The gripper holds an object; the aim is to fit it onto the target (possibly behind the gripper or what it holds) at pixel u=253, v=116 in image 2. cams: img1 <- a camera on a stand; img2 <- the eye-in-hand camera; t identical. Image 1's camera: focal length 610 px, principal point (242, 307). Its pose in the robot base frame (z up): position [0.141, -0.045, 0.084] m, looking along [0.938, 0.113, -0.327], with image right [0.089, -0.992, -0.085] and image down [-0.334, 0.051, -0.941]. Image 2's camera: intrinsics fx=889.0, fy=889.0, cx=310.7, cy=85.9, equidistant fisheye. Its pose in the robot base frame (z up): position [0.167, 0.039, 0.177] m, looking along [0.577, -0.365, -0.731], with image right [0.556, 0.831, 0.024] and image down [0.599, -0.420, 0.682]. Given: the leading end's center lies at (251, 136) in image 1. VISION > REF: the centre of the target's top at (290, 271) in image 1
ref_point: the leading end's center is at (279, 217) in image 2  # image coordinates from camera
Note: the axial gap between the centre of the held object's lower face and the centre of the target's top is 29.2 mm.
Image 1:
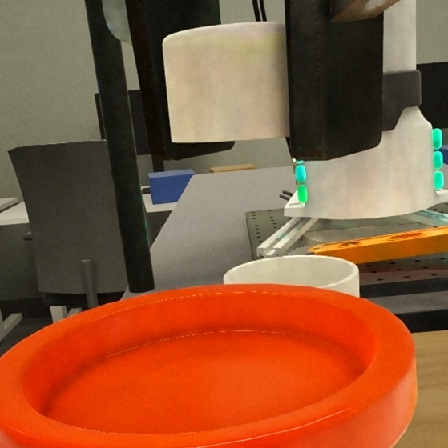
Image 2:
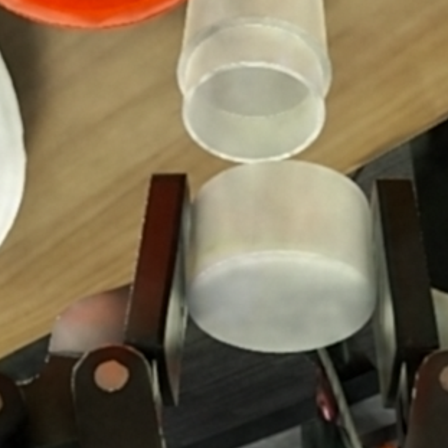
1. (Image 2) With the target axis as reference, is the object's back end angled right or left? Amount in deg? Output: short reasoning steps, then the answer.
Leading end at (279, 217)
20 mm back along its center line: (280, 311)
If it were straight, that would be at (280, 309)
The difference has a component of 0.5 px right
At about 5.96 px/mm, that's 0.5 / 5.96 = 0.1 mm
Its back end leans asin(0.1 / 20) = 0° that way
So: 0°
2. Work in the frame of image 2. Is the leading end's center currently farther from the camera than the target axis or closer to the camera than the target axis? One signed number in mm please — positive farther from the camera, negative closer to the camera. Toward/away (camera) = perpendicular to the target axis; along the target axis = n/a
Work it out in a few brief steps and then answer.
Image 2: leading end at (279, 217), target at (253, 116)
Image 1: leading end at (251, 136), target at (290, 271)
Let g be the gap along the axis, d the offset away from image 2's camera, and s the offset to the right in image 2
s ≈ 5.5 mm
In image 2 it looks 18.2 mm out along the axis: 0.71 g + 0.71 d - 0.01 s = 18.2
In image 1 it looks 28.3 mm out along the axis: 0.96 g + 0.22 d + 0.17 s = 28.3
Solving: g = 29.3 mm, d = -3.6 mm
So: -3.6
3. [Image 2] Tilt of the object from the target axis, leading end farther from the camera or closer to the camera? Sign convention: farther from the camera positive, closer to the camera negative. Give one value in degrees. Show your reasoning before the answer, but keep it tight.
Leading end at (279, 217)
20 mm back along its center line: (280, 311)
If it were straight, that would be at (280, 309)
The difference has a component of 1.5 px farther from the camera
At about 3.18 px/mm, that's 1.5 / 3.18 = 0.5 mm
Its back end leans asin(0.5 / 20) = 1° that way, so its leading end points closer to the camera
So: -1
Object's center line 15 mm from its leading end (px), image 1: (246, 58)
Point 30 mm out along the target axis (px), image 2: (249, 231)
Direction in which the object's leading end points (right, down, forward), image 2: [-0.03, -0.70, 0.71]
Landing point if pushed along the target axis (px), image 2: (280, 105)
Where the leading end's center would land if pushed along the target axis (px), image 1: (261, 272)
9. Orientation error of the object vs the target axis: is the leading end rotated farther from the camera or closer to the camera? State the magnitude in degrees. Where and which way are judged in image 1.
1° closer
